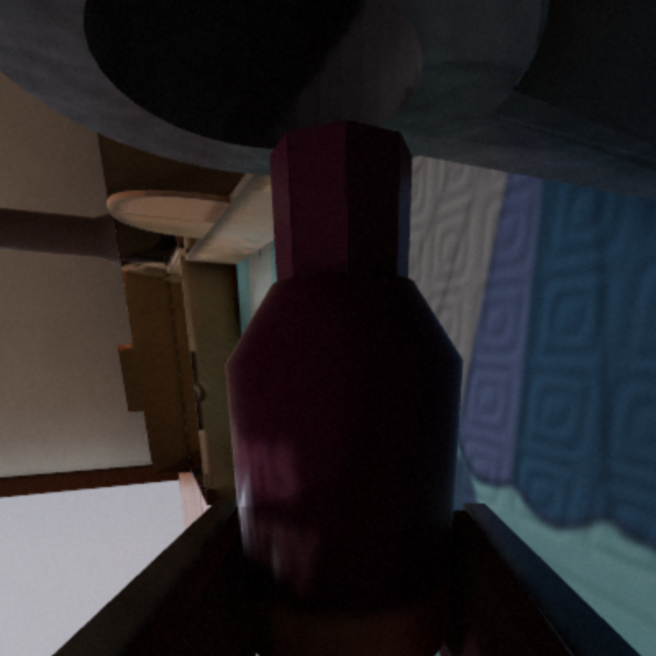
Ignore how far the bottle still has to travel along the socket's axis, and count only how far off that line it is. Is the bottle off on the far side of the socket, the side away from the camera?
Yes

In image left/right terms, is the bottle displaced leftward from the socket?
No
